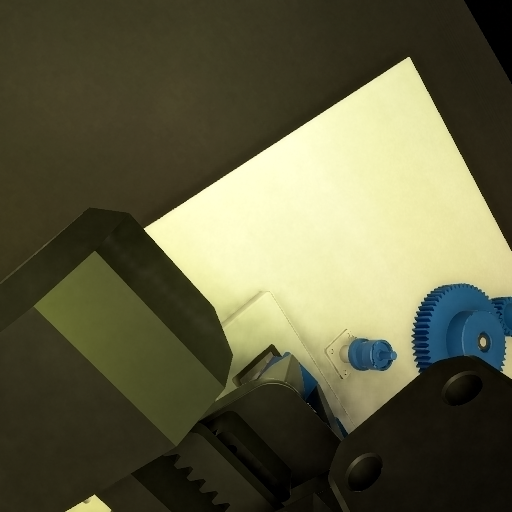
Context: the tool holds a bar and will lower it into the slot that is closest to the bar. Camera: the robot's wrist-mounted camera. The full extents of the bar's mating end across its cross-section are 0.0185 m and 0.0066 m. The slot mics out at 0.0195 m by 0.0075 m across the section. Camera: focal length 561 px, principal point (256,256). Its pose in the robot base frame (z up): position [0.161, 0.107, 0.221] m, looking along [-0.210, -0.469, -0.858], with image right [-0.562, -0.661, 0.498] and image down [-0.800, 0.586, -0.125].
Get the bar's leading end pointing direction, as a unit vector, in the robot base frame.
[0.00, 0.00, -1.00]
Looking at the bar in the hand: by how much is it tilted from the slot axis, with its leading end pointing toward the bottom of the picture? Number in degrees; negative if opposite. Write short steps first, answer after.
Leading end at (265,379)
10 mm back along its center line: (278,381)
If it were straight, that would be at (278,381)
The difference has a component of 0.1 px toward the bottom of the picture
At about 2.72 px/mm, that's 0.1 / 2.72 = 0.0 mm
Its back end leans asin(0.0 / 10) = 0° that way
Final answer: 0
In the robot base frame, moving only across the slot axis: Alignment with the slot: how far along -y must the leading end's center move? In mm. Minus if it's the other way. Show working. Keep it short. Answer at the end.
Move toward the bottom of the picture ≈ -2.8 mm, along [-0.67, 0.74, 0.00]
Move to the far side ≈ 5.0 mm, along [-0.74, -0.67, 0.00]
y: -2.8 × 0.74 + 5.0 × -0.67 = -5.4 mm
Final answer: +5.4
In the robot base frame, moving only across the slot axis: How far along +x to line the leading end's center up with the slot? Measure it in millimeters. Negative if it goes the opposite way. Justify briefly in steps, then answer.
Move toward the bottom of the picture ≈ -2.8 mm, along [-0.67, 0.74, 0.00]
Move to the far side ≈ 5.0 mm, along [-0.74, -0.67, 0.00]
x: -2.8 × -0.67 + 5.0 × -0.74 = -1.8 mm
Final answer: -1.8
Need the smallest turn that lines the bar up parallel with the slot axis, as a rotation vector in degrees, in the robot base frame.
[0, 0, 0]
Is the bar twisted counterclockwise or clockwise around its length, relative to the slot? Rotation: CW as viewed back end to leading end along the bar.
Counterclockwise
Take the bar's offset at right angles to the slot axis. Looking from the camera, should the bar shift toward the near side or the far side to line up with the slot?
Far side
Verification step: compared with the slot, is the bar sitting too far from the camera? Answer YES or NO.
NO
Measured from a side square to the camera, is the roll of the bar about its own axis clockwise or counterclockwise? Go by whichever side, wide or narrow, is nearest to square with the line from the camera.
Clockwise
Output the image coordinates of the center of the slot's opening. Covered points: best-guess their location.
(260,372)
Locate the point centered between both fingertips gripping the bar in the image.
(290,373)
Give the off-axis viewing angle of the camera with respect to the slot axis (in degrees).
30
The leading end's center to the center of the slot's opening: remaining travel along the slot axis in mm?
13.0 mm
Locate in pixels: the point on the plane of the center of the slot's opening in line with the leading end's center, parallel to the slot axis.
(249,377)
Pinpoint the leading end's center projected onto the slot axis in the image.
(276,373)
